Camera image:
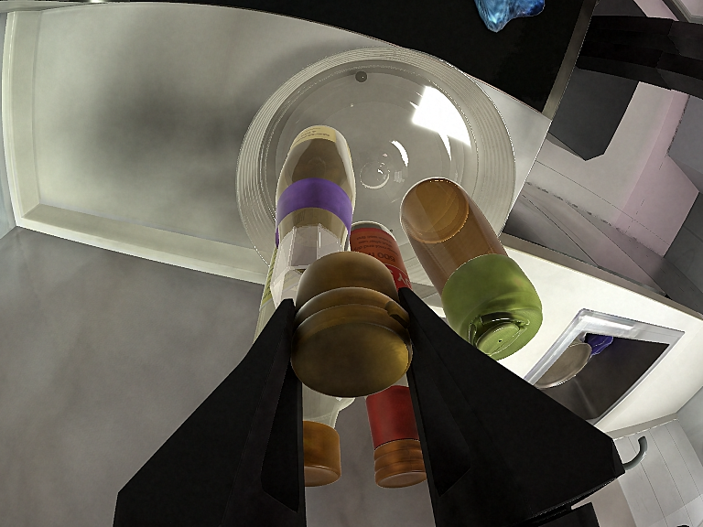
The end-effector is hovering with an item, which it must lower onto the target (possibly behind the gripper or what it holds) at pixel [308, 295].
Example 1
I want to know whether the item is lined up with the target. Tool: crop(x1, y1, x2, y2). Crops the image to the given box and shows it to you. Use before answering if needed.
crop(200, 220, 460, 480)
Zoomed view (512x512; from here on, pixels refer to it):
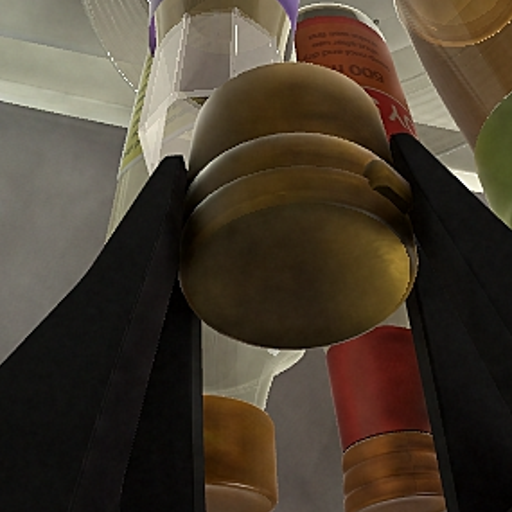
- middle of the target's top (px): (213, 148)
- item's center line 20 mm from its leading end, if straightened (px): (294, 225)
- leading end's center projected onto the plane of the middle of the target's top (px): (287, 130)
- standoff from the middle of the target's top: 4 mm
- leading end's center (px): (288, 142)
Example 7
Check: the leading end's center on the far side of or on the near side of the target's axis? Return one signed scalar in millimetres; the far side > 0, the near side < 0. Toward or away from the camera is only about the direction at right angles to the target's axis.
-4
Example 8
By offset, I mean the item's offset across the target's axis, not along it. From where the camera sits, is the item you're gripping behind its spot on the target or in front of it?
In front
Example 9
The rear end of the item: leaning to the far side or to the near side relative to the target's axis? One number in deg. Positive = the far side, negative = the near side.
-2.6
